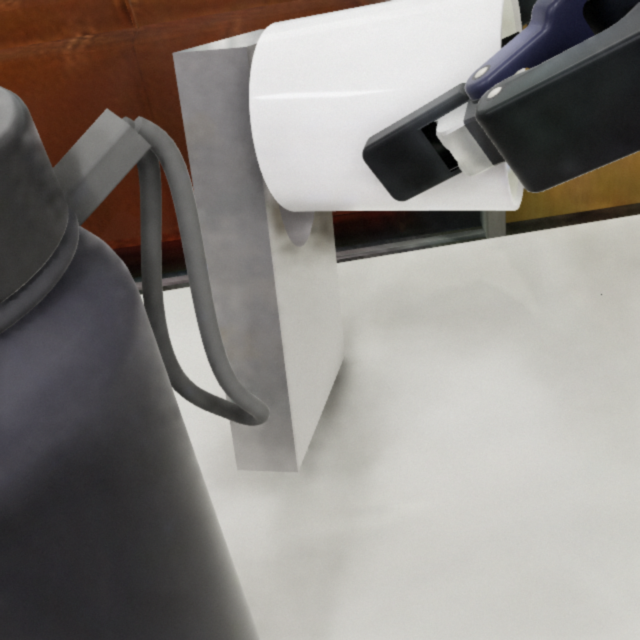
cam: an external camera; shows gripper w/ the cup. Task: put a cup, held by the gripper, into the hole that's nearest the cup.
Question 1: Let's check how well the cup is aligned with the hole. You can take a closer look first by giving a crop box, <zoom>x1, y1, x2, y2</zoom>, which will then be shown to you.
<zoom>120, 0, 500, 380</zoom>
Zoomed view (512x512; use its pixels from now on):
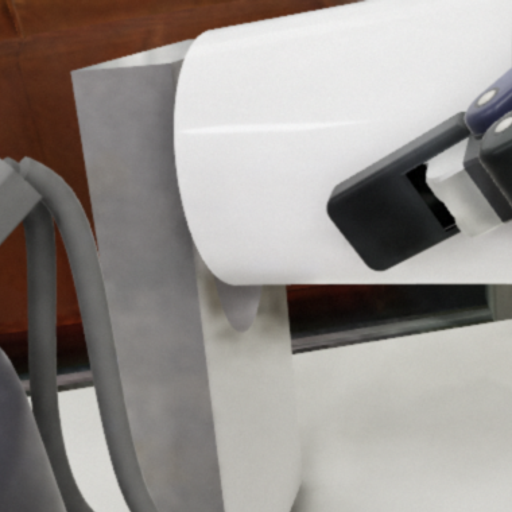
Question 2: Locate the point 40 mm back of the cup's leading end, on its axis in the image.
(371, 147)
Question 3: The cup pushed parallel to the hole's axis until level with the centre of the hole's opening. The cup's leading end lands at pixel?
(201, 162)
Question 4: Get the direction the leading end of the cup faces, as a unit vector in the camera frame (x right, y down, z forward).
[-0.94, 0.00, 0.34]
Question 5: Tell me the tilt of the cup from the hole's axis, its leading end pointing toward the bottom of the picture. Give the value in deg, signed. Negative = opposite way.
1
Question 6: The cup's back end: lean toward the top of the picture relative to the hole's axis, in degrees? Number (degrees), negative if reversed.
1
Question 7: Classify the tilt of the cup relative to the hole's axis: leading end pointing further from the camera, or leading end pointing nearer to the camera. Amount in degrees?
further, 7 deg
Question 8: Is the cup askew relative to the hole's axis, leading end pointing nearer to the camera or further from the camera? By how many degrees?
further, 7 deg
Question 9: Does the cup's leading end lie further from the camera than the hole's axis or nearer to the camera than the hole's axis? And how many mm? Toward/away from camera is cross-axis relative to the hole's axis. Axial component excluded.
nearer, 36.6 mm
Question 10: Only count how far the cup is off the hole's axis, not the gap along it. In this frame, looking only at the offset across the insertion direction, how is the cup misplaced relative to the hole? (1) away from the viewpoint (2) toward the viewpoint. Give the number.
2
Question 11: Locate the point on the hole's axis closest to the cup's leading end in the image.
(259, 214)
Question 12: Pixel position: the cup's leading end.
(224, 161)
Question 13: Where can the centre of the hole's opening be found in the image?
(238, 215)
